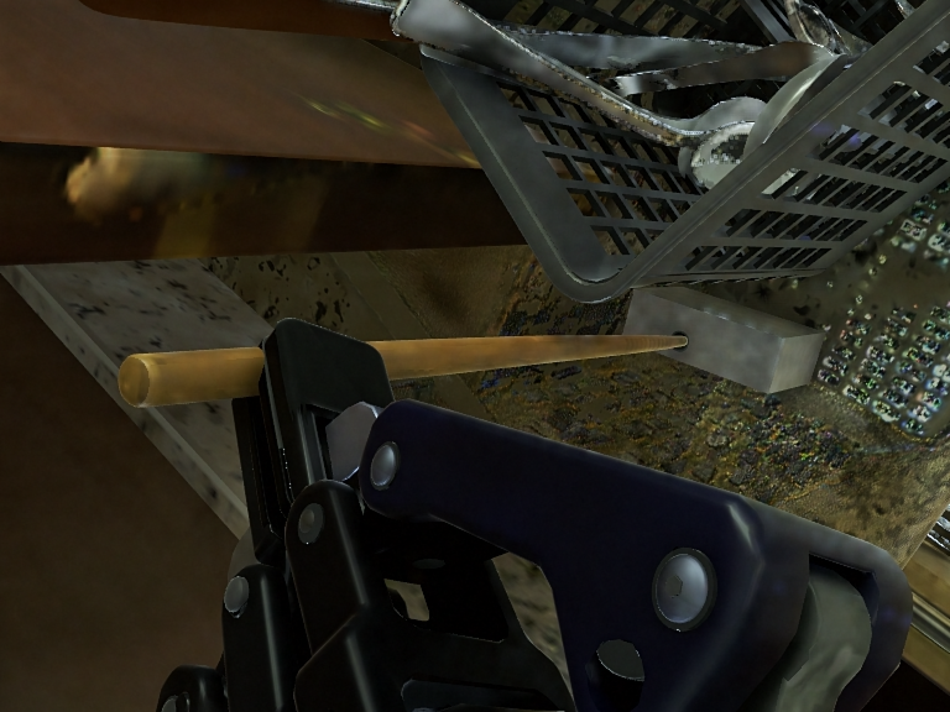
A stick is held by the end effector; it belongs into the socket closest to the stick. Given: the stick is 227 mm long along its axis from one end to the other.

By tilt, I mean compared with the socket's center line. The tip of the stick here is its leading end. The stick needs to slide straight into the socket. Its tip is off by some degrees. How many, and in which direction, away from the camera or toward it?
6 degrees, away from the camera.
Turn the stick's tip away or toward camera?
toward
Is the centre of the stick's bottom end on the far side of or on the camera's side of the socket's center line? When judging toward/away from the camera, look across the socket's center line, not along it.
camera's side
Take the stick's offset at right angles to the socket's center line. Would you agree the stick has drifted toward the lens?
Yes
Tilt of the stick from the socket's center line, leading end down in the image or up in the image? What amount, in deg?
down, 1°
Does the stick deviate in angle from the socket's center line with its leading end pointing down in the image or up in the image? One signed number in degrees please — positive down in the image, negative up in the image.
1
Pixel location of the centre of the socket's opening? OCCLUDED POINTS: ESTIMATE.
[679, 341]
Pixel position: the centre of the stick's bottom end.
[683, 340]
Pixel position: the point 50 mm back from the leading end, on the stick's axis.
[623, 345]
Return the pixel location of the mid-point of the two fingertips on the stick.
[306, 372]
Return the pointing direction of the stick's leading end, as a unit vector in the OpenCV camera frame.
[0.53, -0.04, 0.84]
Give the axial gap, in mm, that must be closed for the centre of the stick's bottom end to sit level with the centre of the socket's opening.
1.2 mm
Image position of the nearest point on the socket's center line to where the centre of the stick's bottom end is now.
[677, 341]
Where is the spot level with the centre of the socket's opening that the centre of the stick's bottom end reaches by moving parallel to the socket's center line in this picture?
[684, 340]
